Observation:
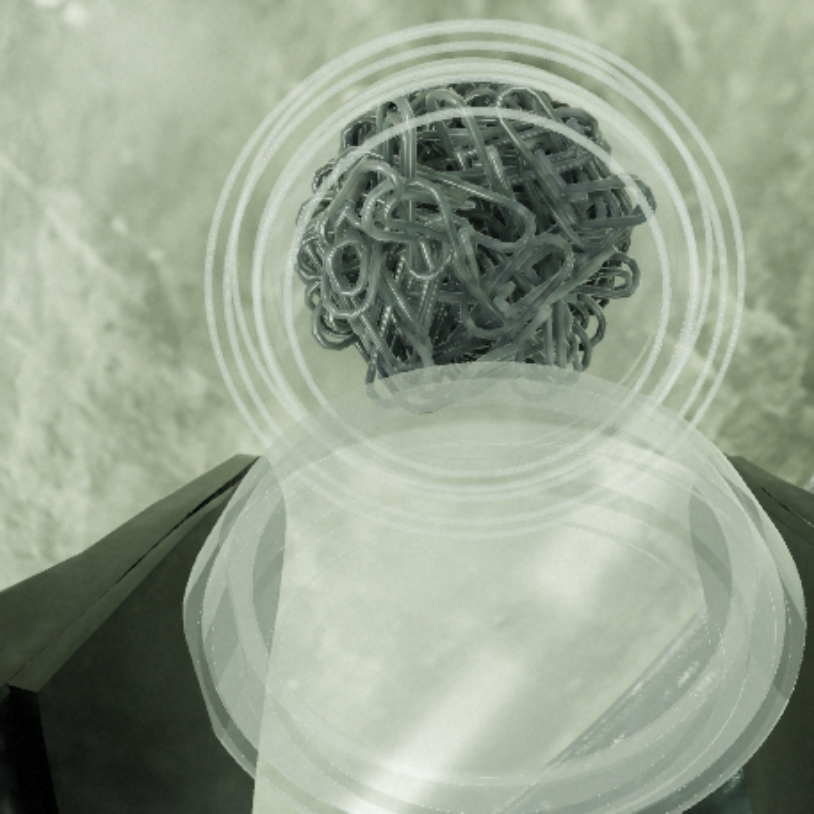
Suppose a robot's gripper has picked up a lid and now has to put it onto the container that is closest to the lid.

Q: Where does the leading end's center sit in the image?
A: (493, 625)
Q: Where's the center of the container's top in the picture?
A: (479, 310)
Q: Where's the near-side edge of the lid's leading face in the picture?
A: (457, 360)
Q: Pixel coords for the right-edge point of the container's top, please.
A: (704, 285)
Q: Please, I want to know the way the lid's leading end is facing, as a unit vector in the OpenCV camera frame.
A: [-0.07, -0.28, 0.96]
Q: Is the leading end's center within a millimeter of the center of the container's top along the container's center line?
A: no
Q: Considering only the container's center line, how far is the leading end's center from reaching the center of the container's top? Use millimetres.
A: 16 mm
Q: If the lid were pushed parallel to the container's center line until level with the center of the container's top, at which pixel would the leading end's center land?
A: (483, 537)
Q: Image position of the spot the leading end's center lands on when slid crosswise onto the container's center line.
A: (490, 369)
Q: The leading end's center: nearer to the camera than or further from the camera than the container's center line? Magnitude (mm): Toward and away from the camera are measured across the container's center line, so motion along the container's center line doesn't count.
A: 29 mm further
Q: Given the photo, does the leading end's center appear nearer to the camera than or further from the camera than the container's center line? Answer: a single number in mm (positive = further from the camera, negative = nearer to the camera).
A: +29
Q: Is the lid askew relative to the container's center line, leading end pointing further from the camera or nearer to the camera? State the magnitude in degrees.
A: 3.9° further
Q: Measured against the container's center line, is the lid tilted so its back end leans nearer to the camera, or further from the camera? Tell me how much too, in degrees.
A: 3.9° nearer
